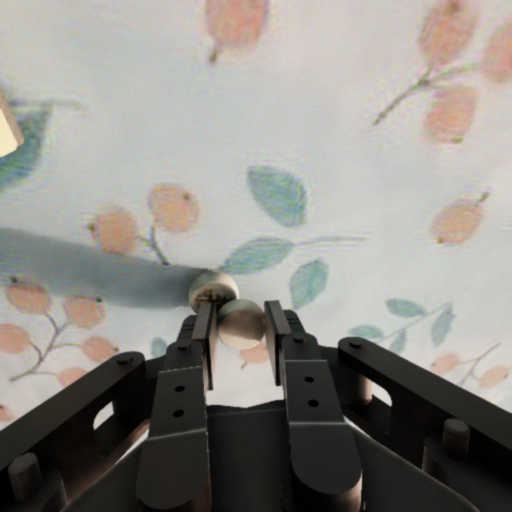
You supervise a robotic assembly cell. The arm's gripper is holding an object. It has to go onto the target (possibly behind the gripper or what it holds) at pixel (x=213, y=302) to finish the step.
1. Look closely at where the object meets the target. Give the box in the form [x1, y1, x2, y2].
[160, 250, 310, 400]
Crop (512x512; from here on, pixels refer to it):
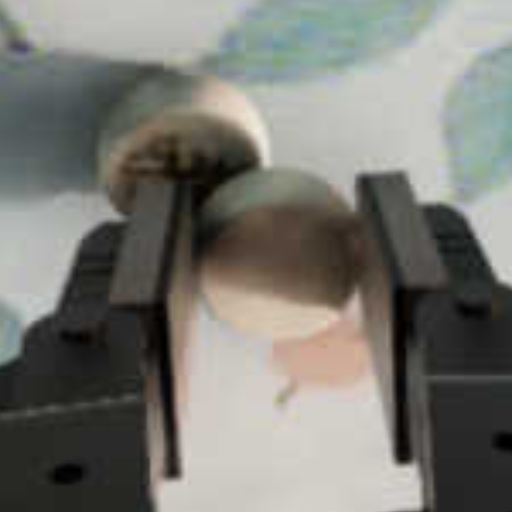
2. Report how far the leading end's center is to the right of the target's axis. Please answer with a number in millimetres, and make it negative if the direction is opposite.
13.5
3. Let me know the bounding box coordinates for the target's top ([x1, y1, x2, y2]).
[100, 110, 266, 241]
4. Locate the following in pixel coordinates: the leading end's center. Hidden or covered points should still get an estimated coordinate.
[275, 233]
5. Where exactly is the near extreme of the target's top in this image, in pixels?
[181, 109]
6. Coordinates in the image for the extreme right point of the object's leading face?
[356, 232]
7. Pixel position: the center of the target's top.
[183, 178]
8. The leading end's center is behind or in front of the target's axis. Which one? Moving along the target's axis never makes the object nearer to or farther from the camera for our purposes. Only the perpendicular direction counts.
Behind
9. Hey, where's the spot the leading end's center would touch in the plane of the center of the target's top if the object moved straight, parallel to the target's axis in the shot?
[274, 223]
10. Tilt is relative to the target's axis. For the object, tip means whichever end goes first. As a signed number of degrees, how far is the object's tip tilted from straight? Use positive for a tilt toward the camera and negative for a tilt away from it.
-6°
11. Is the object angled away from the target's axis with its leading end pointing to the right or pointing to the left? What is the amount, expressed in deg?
0 deg
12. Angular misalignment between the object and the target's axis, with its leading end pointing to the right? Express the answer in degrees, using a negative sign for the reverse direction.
0
